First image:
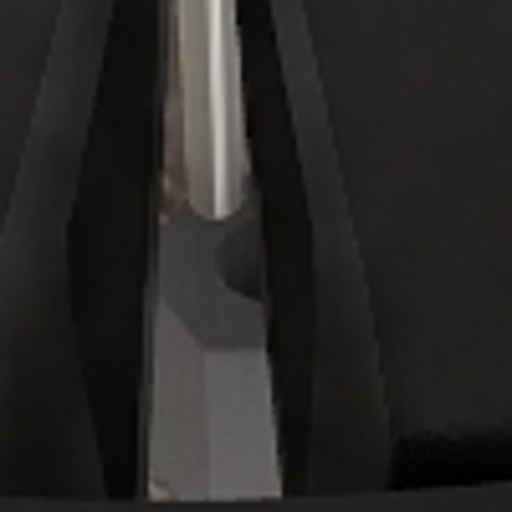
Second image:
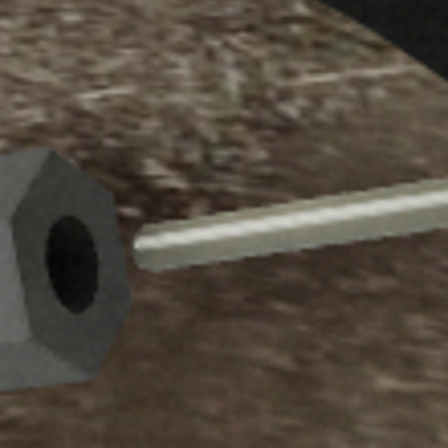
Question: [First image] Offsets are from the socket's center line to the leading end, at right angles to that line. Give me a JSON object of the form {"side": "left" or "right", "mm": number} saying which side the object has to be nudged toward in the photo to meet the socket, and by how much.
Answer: {"side": "right", "mm": 5}

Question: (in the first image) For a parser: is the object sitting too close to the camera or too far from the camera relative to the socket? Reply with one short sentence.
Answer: It is too far from the camera.

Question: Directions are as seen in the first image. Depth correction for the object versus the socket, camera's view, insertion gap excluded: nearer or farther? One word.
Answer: nearer
